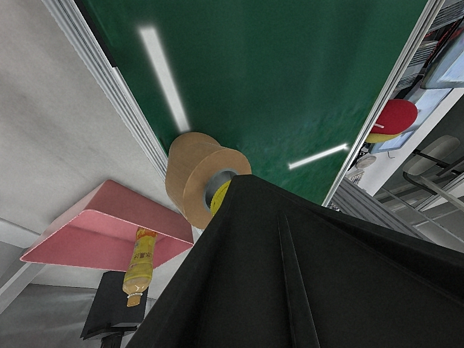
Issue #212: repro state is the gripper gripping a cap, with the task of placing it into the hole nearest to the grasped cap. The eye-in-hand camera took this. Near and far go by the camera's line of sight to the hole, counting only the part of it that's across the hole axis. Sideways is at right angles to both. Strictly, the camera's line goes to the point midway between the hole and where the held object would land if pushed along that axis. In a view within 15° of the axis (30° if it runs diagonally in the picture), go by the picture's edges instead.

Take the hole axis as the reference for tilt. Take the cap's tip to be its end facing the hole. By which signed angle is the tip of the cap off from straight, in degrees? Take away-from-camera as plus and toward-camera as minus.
+3°

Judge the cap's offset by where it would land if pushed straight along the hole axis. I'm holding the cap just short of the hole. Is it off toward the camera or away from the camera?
It's off toward the camera.

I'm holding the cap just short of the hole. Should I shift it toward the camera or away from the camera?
I should shift it away from the camera.

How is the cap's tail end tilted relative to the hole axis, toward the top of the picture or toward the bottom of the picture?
Down

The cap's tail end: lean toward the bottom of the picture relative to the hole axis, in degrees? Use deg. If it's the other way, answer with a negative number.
7

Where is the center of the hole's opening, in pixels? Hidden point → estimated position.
[224, 191]

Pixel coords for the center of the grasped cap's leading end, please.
[232, 200]

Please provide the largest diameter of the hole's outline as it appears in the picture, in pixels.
44 px

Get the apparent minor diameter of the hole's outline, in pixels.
30 px

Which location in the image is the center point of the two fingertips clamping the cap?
[247, 195]

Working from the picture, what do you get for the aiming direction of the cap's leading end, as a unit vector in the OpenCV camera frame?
[-0.56, -0.37, 0.74]

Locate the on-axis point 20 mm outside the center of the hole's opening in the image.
[242, 202]

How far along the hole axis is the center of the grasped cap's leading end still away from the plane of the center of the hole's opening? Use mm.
18 mm

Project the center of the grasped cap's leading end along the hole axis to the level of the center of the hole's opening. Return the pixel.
[216, 190]
